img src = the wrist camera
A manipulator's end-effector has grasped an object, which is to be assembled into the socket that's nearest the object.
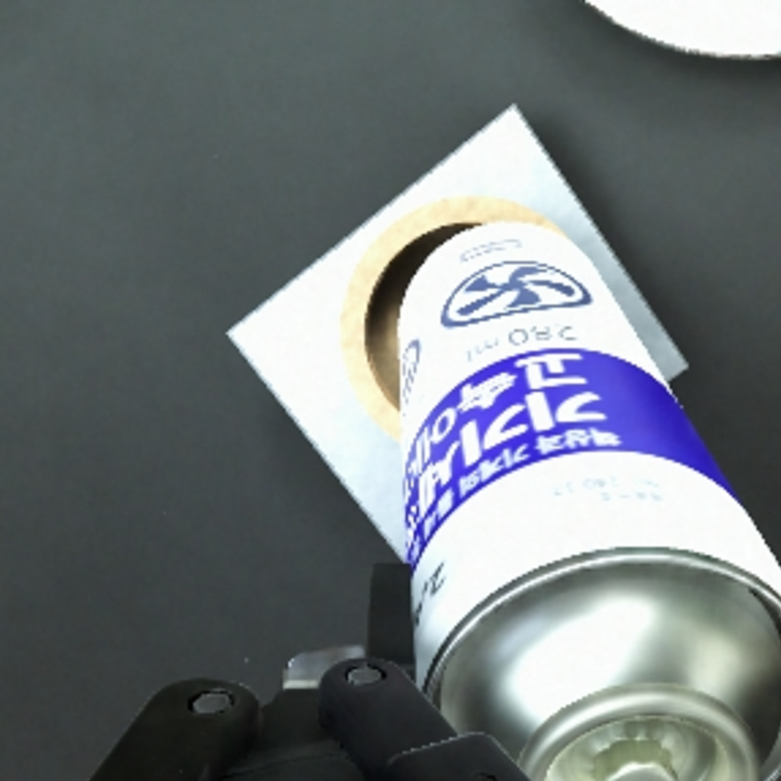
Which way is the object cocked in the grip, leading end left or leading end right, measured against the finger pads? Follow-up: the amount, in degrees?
1° left
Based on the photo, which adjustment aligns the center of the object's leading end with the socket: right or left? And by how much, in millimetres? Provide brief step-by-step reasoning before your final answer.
Leading end at (501, 323), socket at (470, 333)
Gap along the axis ≈ 9.0 mm
Pushed straight in, it lands at (499, 322)
Its miss has a component of 28.9 px right
Scale that way ≈ 3.32 px/mm
Offset = 28.9 / 3.32 = 8.7 mm
=> 8.7 mm left
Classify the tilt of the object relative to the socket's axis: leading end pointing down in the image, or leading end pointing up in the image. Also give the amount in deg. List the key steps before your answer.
Leading end at (501, 323)
50 mm back along its center line: (522, 392)
If it were straight, that would be at (516, 330)
The difference has a component of 62.7 px down in the image
At about 4.14 px/mm, that's 62.7 / 4.14 = 15.1 mm
Its tail end leans asin(15.1 / 50) = 18° that way, so its leading end points up in the image
=> 18° up
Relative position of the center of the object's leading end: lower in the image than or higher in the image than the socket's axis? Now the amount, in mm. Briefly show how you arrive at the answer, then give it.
Leading end at (501, 323), socket at (470, 333)
Gap along the axis ≈ 9.0 mm
Pushed straight in, it lands at (499, 322)
Its miss has a component of 11.7 px up in the image
Scale that way ≈ 3.39 px/mm
Offset = 11.7 / 3.39 = 3.5 mm
=> 3.5 mm higher
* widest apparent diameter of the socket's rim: 218 px
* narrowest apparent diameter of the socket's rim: 211 px
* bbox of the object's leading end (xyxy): [402, 221, 601, 414]
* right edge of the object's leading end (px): (601, 321)
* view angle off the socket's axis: 4°
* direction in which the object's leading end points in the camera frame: [-0.01, -0.54, 0.84]
